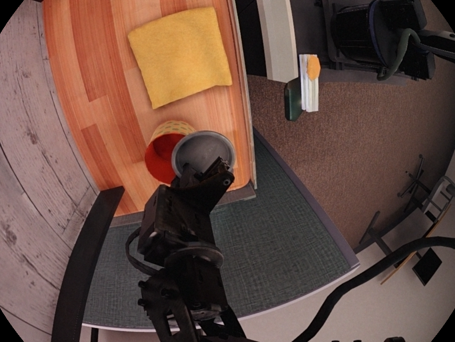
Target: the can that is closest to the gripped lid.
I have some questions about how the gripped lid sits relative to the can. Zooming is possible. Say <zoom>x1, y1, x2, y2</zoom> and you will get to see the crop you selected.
<zoom>130, 80, 300, 250</zoom>
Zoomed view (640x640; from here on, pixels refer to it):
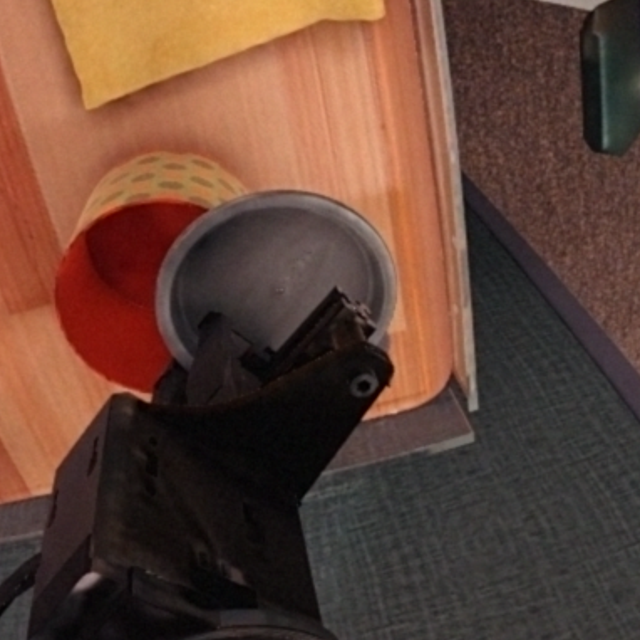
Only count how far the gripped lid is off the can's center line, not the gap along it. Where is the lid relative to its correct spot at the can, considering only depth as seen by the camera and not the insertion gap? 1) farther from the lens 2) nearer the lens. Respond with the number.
2
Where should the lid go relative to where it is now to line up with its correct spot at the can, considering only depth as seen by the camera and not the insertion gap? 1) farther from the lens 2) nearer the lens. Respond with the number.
1
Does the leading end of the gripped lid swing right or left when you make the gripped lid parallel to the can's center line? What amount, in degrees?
Right, 1°
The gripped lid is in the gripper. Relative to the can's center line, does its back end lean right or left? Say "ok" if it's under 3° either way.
ok
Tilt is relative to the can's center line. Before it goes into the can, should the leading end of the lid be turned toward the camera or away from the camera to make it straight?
away
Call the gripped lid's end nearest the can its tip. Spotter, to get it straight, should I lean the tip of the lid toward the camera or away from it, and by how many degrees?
Away from the camera, 5°
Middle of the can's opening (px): [162, 304]
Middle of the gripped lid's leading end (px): [275, 292]
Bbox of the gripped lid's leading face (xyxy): [175, 200, 374, 370]
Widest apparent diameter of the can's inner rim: 211 px
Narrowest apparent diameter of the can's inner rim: 189 px
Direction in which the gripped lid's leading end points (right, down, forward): [-0.21, -0.59, 0.78]
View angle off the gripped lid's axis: 33°
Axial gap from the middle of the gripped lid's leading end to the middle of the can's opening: 6.4 mm
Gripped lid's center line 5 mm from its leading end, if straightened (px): [277, 300]
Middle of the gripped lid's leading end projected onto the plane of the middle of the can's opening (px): [273, 282]
